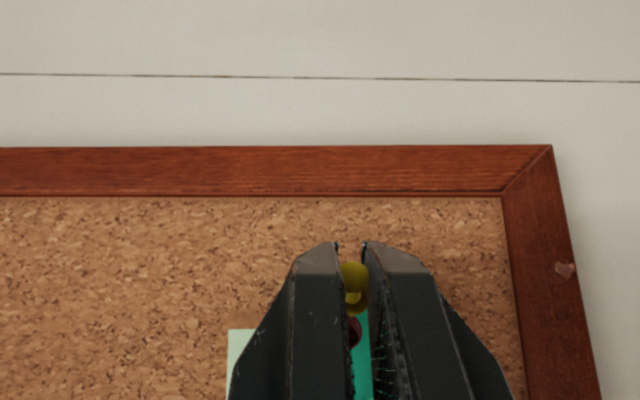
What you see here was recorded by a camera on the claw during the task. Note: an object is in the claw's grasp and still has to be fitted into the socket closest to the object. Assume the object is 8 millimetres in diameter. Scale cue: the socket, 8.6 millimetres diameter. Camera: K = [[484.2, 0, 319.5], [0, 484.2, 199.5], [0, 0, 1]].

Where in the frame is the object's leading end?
(351, 317)
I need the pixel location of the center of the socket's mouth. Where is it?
(342, 331)
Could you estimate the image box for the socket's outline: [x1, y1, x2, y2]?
[325, 314, 360, 349]
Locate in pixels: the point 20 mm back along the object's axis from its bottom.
(352, 282)
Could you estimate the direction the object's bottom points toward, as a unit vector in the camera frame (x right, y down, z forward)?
[0.04, 0.56, 0.83]
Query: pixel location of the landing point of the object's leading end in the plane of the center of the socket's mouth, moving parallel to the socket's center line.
(350, 321)
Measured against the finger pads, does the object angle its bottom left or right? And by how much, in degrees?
Right, 3°
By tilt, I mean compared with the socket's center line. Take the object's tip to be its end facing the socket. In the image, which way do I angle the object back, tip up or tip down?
Tip up
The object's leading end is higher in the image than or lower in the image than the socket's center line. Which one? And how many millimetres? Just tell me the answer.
Higher, 2 mm
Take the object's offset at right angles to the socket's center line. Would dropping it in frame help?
Yes
